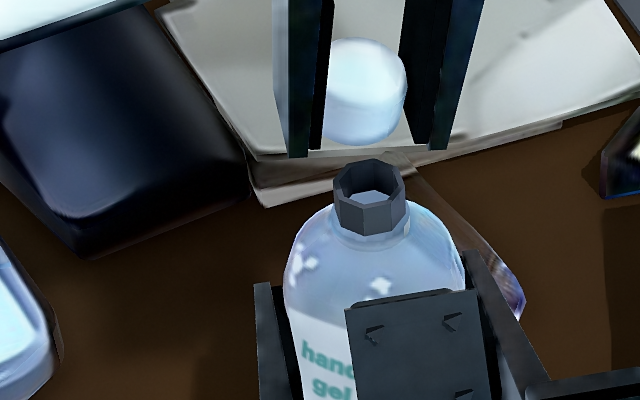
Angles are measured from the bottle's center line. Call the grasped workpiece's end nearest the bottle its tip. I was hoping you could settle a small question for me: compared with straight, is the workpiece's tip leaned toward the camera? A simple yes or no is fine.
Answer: No
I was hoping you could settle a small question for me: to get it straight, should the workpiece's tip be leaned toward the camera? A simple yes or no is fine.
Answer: Yes
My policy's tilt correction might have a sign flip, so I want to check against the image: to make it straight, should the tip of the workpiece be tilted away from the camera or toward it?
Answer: The tip should be tilted toward the camera.
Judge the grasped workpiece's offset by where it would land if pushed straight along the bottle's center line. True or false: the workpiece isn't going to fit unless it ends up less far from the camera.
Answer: False
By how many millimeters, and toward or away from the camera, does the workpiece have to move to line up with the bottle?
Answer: 3 mm away from the camera.
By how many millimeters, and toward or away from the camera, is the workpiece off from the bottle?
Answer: 3 mm toward the camera.
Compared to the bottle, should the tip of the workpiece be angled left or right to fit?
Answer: Right.
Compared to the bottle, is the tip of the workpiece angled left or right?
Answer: Left.
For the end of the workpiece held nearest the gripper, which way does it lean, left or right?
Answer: right
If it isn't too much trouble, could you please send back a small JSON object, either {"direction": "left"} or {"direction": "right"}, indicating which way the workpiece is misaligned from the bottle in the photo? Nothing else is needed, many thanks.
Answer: {"direction": "left"}
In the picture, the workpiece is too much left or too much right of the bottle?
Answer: Too much left
